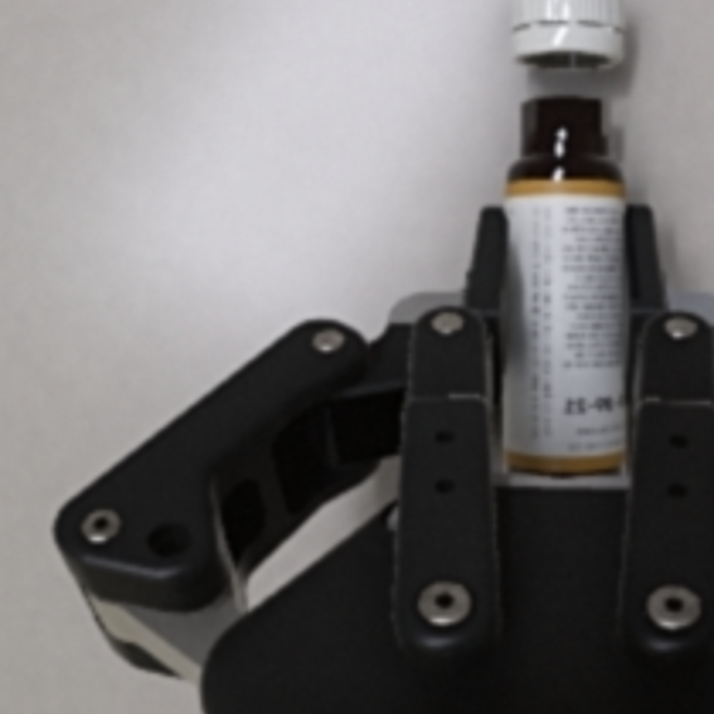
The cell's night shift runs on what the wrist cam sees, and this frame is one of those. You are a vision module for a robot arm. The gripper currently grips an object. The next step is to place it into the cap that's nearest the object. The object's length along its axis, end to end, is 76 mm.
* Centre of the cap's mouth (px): x=567, y=60
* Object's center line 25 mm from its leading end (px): x=565, y=228
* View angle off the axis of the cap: 79°
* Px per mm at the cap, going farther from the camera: 0.9
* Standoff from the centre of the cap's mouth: 9 mm
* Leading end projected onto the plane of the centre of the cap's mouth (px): x=566, y=60

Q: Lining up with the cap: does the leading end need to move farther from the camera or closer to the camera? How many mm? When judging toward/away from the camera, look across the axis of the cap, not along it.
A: Hard to tell from this view: probably between 9 mm closer and 7 mm farther. A closer look or another angle would help.

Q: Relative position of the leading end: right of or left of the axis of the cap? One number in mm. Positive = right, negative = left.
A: 0
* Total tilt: 2°
